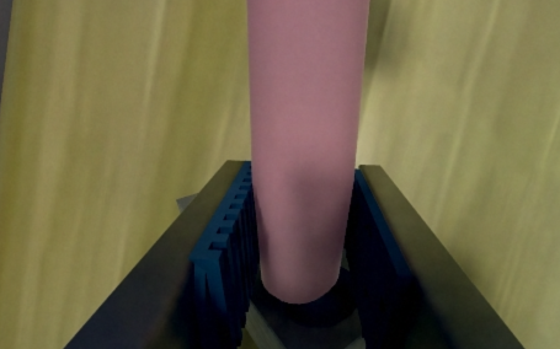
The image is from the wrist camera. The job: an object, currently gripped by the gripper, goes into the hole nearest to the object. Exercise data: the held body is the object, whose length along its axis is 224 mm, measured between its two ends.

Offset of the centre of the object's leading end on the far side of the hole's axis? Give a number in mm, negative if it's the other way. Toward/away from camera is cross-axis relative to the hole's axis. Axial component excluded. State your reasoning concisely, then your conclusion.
Leading end at (300, 279), hole at (320, 290)
Gap along the axis ≈ 3.5 mm
Pushed straight in, it lands at (300, 286)
Its miss has a component of 3.6 px farther from the camera
Scale that way ≈ 2.55 px/mm
Offset = 3.6 / 2.55 = 1.4 mm
So: +1.4

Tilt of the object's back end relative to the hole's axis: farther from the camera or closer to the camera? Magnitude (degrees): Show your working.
Leading end at (300, 279)
50 mm back along its center line: (303, 111)
If it were straight, that would be at (298, 110)
The difference has a component of 0.1 px closer to the camera
At about 1.35 px/mm, that's 0.1 / 1.35 = 0.1 mm
Its back end leans asin(0.1 / 50) = 0° that way
So: 0°

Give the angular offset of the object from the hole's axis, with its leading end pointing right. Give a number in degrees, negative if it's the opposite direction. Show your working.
Leading end at (300, 279)
50 mm back along its center line: (303, 111)
If it were straight, that would be at (298, 110)
The difference has a component of 4.3 px right
At about 4.97 px/mm, that's 4.3 / 4.97 = 0.9 mm
Its back end leans asin(0.9 / 50) = 1° that way, so its leading end points left
So: -1

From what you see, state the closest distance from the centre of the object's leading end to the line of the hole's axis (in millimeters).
6.2
